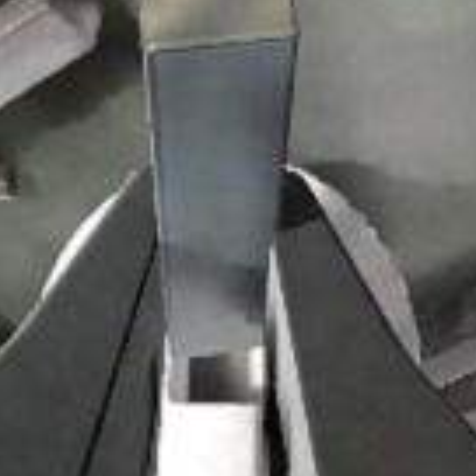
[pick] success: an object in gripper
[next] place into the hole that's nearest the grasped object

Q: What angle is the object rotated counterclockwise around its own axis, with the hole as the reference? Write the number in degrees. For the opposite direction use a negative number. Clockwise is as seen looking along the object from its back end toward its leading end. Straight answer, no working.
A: 9
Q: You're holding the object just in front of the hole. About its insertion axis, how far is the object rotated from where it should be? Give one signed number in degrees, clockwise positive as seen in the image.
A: -9°
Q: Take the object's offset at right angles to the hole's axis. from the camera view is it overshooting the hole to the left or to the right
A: to the right
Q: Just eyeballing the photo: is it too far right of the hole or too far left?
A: It's too far right.
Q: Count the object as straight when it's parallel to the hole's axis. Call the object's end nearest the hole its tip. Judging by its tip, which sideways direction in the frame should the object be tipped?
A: Right
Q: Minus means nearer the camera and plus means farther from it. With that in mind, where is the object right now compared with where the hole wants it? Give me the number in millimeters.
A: -0.7 mm
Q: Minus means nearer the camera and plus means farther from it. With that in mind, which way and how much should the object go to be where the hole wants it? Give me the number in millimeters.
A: +0.7 mm
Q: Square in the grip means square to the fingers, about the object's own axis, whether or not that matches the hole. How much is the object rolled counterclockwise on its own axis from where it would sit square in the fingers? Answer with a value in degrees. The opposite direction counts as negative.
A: 9
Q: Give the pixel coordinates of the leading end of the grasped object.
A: (213, 301)
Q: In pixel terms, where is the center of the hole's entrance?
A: (220, 345)
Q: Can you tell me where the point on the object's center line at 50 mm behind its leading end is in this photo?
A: (213, 48)
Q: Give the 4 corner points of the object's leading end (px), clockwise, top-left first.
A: (160, 256), (254, 244), (269, 349), (168, 363)
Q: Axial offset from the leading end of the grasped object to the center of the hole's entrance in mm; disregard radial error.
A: 15.5 mm
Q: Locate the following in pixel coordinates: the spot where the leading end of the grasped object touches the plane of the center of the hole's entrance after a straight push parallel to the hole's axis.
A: (228, 350)
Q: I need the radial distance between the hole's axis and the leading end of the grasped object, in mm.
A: 1.0 mm
